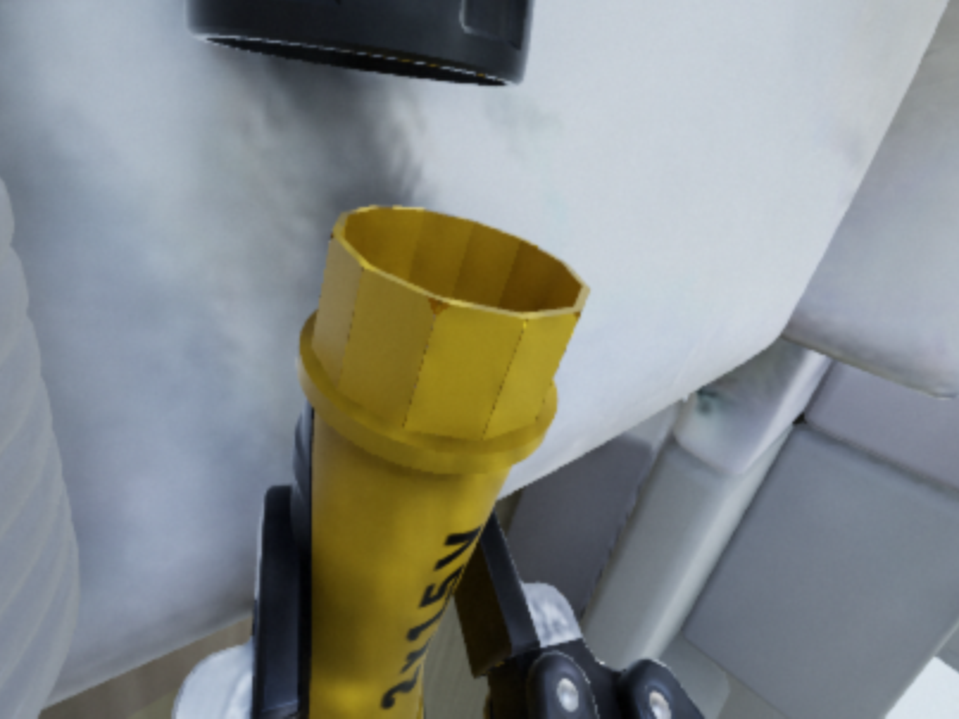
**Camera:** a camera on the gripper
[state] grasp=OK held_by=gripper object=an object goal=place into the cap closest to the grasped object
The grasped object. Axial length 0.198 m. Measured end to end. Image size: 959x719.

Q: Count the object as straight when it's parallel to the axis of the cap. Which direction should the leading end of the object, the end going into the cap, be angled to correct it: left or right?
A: left
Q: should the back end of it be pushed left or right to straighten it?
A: right
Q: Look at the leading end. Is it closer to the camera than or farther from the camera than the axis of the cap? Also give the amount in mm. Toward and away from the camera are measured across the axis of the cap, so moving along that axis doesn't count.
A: Unclear from this view: somewhere between 10.0 mm closer and 2.0 mm farther. A closer look or another angle would help.
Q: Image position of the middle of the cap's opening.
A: [365, 65]
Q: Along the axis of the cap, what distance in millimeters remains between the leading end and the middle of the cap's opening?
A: 27.7 mm
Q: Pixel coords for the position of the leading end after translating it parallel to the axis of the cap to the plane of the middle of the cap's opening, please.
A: [490, 81]
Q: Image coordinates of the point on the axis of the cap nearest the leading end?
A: [352, 225]
